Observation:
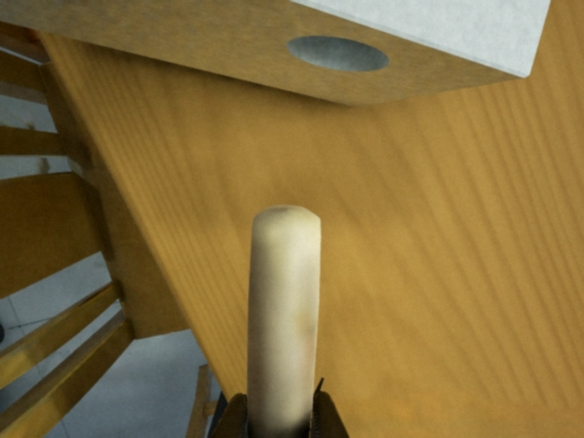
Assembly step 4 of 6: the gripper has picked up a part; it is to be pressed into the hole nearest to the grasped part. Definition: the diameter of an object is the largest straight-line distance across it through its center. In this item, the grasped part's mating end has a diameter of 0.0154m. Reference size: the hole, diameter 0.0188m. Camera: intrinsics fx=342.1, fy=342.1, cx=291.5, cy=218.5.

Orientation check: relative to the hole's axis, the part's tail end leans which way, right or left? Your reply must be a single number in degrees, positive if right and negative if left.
+7.1
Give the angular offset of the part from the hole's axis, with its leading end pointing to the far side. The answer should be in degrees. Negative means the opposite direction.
-9.5
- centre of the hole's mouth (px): [337, 55]
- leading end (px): [287, 209]
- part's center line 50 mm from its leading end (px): [279, 403]
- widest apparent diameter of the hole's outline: 104 px
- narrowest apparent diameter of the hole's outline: 32 px
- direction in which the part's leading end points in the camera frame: [0.04, -0.94, -0.33]
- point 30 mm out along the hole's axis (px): [307, 215]
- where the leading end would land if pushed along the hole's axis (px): [314, 51]
